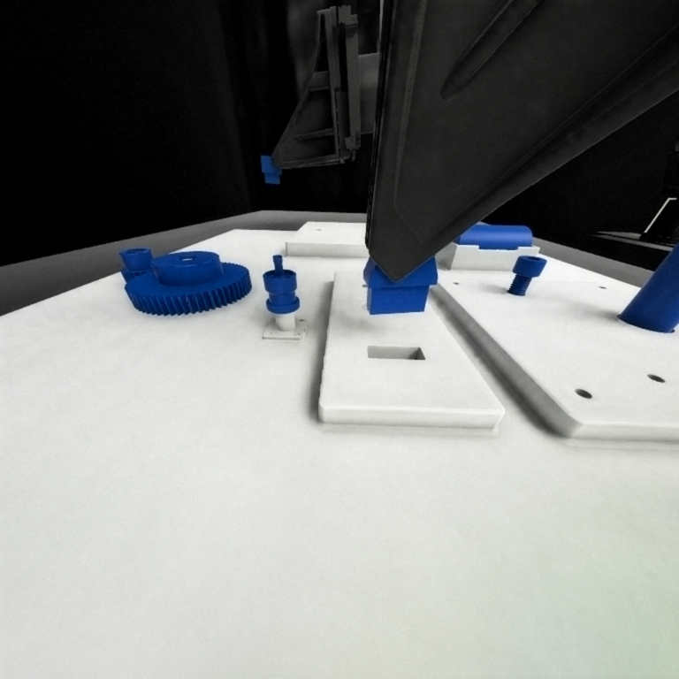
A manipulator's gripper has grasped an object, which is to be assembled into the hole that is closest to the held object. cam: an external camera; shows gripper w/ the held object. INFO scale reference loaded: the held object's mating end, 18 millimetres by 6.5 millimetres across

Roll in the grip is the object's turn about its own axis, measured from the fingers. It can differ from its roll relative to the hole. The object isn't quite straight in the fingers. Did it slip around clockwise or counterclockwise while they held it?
It slipped around counterclockwise, 6.7 degrees.

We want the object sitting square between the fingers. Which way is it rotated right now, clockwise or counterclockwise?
Right now it's rotated counterclockwise, by 6.7°.

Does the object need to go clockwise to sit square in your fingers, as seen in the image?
Yes

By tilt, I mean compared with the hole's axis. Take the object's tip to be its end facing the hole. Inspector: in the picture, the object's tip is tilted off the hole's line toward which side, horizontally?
Right

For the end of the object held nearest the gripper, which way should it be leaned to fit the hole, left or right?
right

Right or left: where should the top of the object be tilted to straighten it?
right

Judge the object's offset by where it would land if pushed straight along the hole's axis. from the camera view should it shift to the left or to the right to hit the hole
to the right

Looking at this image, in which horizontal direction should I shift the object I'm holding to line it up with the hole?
To the right.

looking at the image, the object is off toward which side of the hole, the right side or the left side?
the left side

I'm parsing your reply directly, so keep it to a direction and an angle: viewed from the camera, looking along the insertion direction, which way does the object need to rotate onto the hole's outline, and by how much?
clockwise 6.5°

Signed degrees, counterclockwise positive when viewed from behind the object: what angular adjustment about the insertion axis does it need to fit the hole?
-6.5

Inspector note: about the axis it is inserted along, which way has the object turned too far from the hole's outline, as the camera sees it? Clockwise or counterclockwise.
counterclockwise

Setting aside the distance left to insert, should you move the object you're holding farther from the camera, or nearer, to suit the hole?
Nearer

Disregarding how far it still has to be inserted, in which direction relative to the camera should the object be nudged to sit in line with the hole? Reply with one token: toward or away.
toward
